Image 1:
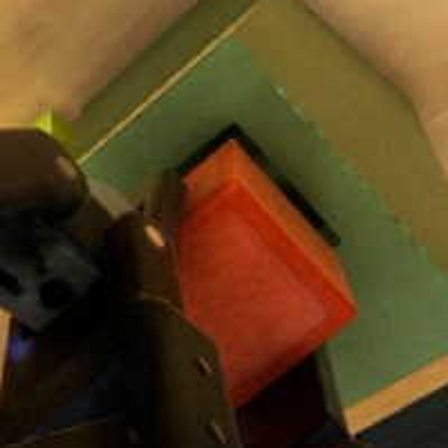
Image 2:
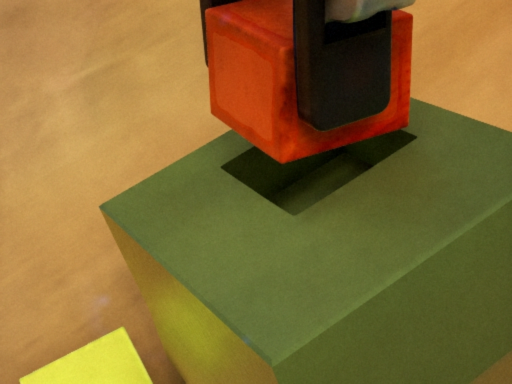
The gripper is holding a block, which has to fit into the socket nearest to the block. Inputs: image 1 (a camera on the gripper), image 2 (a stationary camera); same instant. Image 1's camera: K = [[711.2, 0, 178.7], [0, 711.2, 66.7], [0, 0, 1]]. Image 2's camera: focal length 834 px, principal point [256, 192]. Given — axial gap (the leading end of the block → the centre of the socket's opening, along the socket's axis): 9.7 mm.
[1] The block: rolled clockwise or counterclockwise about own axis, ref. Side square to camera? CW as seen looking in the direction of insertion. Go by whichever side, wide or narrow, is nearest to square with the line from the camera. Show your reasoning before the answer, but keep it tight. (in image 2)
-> Across its leading end, its midline runs from [241, 138] to [365, 104]
Square to the camera, that would run from [232, 122] to [380, 119]
So it's rolled about 33° counterclockwise
Answer: Counterclockwise
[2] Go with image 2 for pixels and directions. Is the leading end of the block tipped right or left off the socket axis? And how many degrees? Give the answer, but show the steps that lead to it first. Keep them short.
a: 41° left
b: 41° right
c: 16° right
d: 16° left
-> Leading end at [305, 121]
10 mm back along its center line: [305, 84]
If it were straight, that would be at [295, 86]
The difference has a component of 10.7 px right
At about 4.02 px/mm, that's 10.7 / 4.02 = 2.7 mm
Its tail end leans asin(2.7 / 10) = 16° that way, so its leading end points left
Answer: d
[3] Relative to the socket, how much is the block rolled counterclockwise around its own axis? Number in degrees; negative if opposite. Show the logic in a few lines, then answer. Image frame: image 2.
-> Across its leading end, its midline runs from [241, 138] to [365, 104]
Matched to the socket, that would run from [242, 139] to [364, 104]
So it's rolled about 1° clockwise
Answer: -1
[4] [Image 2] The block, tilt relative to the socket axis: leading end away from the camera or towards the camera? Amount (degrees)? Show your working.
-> If it were straight, the block would be seen about 63° from end-on
It's seen about 67° from end-on
Its tail end leans 67 - 63 = 4° away from the camera, so its leading end points towards the camera
Answer: 4° towards
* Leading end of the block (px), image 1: [222, 245]
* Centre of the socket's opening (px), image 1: [229, 225]
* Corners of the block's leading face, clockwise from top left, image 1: [110, 239], [231, 136], [336, 251], [214, 349]
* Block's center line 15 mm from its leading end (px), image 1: [224, 274]
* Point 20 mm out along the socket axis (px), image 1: [210, 269]
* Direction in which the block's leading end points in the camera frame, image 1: [0.04, -0.16, 0.99]
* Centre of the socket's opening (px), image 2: [313, 153]
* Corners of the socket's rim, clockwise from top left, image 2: [216, 168], [329, 101], [419, 137], [294, 216]
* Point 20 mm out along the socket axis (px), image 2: [292, 86]
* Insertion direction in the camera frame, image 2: [0.30, 0.81, 0.51]
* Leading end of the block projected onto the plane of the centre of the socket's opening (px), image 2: [315, 152]
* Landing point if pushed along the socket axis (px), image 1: [231, 225]
